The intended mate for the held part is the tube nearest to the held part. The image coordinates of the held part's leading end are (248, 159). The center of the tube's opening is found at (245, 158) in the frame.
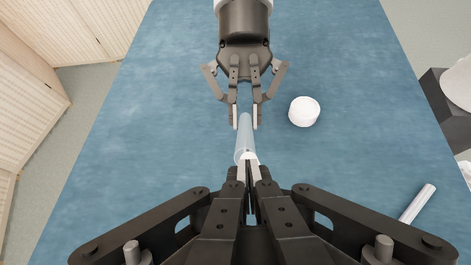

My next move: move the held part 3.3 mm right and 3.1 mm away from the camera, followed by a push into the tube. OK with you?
No. That move goes the wrong way. Shift the held part 3.3 mm left and 3.1 mm away from the camera. Then slide it straight in.
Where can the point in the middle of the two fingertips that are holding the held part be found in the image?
(248, 175)
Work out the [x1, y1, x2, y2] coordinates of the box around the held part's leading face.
[240, 151, 257, 167]
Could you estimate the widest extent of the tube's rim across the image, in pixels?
20 px
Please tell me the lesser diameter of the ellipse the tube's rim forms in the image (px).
19 px
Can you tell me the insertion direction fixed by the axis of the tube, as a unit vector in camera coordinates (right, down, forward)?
[0.04, -0.25, 0.97]
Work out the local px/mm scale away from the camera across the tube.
1.0
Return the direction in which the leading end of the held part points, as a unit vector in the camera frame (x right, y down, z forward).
[0.04, -0.28, 0.96]
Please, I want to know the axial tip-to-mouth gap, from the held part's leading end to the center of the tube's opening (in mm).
10.6 mm
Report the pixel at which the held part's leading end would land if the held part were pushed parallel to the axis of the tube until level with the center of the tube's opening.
(248, 155)
